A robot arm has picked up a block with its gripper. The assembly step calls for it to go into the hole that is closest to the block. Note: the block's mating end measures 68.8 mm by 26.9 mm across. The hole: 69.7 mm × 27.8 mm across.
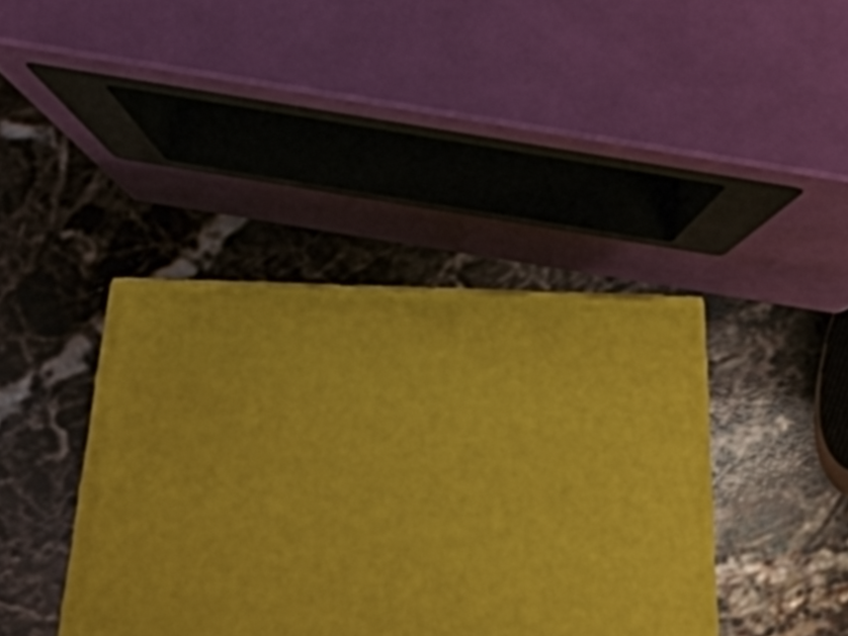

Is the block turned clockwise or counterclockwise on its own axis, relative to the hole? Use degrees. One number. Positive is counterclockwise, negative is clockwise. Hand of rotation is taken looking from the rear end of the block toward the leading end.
0
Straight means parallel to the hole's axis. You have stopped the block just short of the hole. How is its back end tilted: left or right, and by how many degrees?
Right, 7°
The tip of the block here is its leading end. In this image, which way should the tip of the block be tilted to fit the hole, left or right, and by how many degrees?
Right, 7 degrees
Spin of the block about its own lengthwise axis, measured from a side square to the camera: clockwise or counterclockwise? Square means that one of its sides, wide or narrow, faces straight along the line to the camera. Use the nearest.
counterclockwise
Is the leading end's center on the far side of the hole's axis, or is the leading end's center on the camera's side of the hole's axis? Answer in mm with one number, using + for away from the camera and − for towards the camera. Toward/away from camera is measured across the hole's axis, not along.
+9
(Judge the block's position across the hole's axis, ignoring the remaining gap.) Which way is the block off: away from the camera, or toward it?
away
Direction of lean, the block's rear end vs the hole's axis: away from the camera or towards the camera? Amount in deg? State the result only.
1° towards
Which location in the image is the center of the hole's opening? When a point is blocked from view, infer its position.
(418, 171)
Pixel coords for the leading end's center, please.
(414, 304)
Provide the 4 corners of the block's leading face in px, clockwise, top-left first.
(107, 273), (707, 293), (660, 330), (167, 314)
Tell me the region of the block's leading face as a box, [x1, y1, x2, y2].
[107, 273, 707, 330]
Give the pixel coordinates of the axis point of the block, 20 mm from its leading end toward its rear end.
(405, 468)
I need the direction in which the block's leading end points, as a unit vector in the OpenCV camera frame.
[0.02, -0.95, 0.32]
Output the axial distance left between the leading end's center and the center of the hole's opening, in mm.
15
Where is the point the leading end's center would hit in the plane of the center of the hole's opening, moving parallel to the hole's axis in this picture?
(433, 194)
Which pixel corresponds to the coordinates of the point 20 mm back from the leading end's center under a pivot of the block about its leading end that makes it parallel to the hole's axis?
(385, 467)
